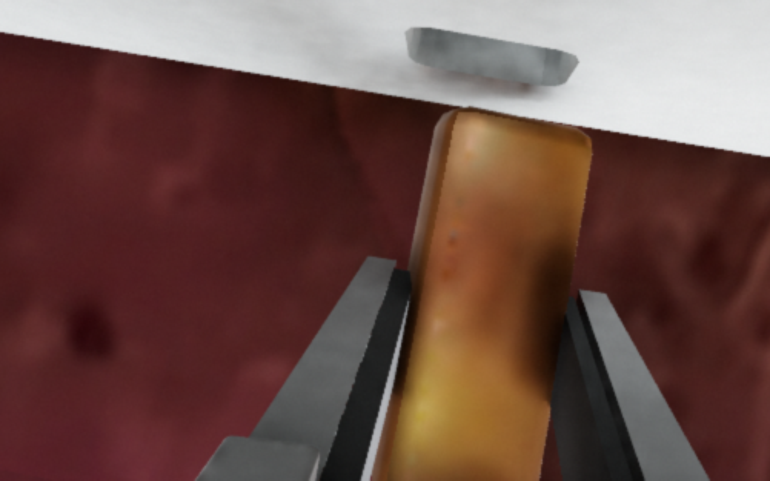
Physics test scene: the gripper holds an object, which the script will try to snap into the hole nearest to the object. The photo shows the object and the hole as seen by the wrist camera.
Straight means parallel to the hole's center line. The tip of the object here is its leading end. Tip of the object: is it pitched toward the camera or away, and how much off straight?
Toward, 8°
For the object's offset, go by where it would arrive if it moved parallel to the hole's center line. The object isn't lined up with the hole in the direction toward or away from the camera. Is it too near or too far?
Too far
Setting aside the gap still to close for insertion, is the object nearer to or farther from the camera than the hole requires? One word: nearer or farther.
farther
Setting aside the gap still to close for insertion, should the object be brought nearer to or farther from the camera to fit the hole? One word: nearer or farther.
nearer
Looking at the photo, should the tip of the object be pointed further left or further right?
It should be pointed further left.
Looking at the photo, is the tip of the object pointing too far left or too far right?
It's pointing too far right.
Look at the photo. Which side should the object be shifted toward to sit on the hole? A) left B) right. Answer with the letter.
A
